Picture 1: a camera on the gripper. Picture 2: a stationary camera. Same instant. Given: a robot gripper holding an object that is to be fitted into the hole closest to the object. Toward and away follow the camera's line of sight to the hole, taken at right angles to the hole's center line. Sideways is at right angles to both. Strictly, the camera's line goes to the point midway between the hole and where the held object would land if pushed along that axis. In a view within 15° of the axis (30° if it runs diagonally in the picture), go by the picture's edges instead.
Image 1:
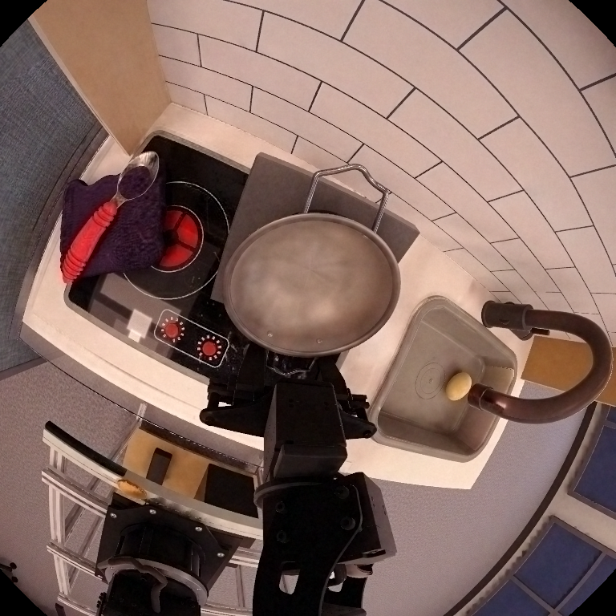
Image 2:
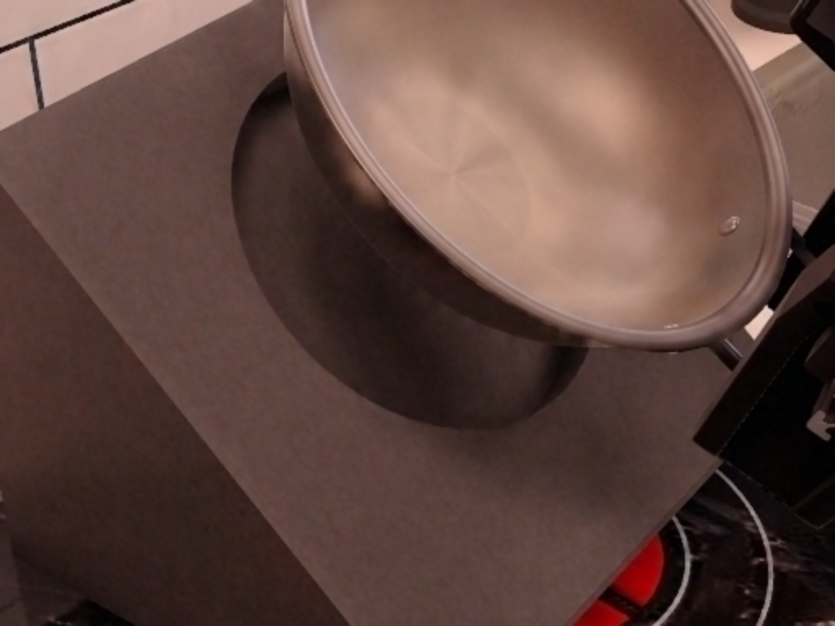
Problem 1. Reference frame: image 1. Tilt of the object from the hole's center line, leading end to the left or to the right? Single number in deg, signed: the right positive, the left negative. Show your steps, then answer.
Leading end at [310, 269]
30 mm back along its center line: [312, 298]
If it were straight, that would be at [307, 298]
The difference has a component of 4.7 px to the right
At about 1.84 px/mm, that's 4.7 / 1.84 = 2.6 mm
Its back end leans asin(2.6 / 30) = 5° that way, so its leading end points to the left
So: -5
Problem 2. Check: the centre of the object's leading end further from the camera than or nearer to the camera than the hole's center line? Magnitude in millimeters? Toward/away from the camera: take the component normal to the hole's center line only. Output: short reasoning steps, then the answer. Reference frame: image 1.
Image 1: leading end at [310, 269], hole at [317, 261]
Image 2: leading end at [449, 176], hole at [424, 231]
Let g be the gap along the axis, d the offset away from image 1's camera, and s the offset to the right in image 1
s ≈ -4.3 mm
In image 1 it looks 5.0 mm out along the axis: 0.5 g + 0.86 d + 0.02 s = 5.0
In image 2 it looks -4.2 mm across the axis (down is positive): 0.95 d - 0.31 s = -4.2
Solving: g = 20.2 mm, d = -5.8 mm
So: nearer, 5.8 mm
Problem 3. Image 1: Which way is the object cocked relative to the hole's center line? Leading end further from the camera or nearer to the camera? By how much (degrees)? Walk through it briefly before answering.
If it were straight, the object would be seen about 32° from end-on
It's seen about 33° from end-on
Its back end leans 33 - 32 = 1° further from the camera, so its leading end points nearer to the camera
So: nearer, 1 degree
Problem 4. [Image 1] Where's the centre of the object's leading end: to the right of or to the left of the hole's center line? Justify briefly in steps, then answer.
Leading end at [310, 269], hole at [317, 261]
Gap along the axis ≈ 20.0 mm
Pushed straight in, it lands at [311, 253]
Its miss has a component of 6.2 px to the left
Scale that way ≈ 1.44 px/mm
Offset = 6.2 / 1.44 = 4.3 mm
So: left
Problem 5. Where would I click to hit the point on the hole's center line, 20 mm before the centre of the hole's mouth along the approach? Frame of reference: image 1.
[316, 277]
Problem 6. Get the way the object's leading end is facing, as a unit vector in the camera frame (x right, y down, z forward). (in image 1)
[-0.04, -0.65, 0.76]
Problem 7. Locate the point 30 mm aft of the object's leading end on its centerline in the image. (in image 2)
[554, 75]
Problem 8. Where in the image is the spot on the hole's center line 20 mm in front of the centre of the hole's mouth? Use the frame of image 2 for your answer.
[483, 178]
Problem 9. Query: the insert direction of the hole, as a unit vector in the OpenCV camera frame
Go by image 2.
[-0.51, 0.42, 0.75]
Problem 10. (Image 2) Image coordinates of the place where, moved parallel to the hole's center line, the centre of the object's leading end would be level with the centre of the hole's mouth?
[390, 229]
